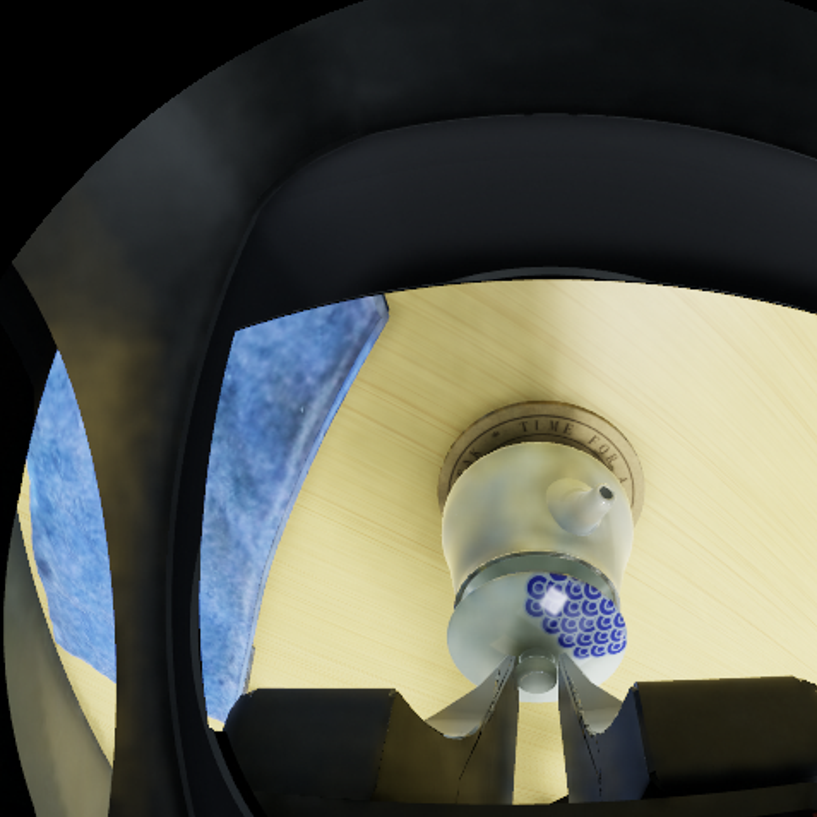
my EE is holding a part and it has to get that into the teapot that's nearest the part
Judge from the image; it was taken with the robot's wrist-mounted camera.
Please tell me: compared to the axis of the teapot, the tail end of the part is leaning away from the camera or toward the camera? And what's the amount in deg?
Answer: Toward, 6 degrees
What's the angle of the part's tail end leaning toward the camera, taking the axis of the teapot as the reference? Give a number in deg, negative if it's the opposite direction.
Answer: 6
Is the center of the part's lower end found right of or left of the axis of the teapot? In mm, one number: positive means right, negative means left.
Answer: 0
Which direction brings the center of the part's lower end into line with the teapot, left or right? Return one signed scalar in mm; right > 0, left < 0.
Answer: 0
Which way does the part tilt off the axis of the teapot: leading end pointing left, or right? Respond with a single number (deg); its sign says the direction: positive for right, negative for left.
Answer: 1
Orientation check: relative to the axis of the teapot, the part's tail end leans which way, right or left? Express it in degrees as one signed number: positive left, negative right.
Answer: 1
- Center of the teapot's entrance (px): [537, 616]
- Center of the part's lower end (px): [537, 624]
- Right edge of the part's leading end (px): [607, 624]
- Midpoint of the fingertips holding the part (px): [535, 650]
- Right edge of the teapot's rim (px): [615, 616]
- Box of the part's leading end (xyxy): [467, 567, 607, 671]
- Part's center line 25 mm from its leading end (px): [536, 676]
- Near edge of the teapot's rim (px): [537, 555]
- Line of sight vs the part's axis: 43 degrees
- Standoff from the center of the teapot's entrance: 4 mm
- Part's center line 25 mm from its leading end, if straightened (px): [537, 680]
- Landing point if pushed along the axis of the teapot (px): [537, 616]
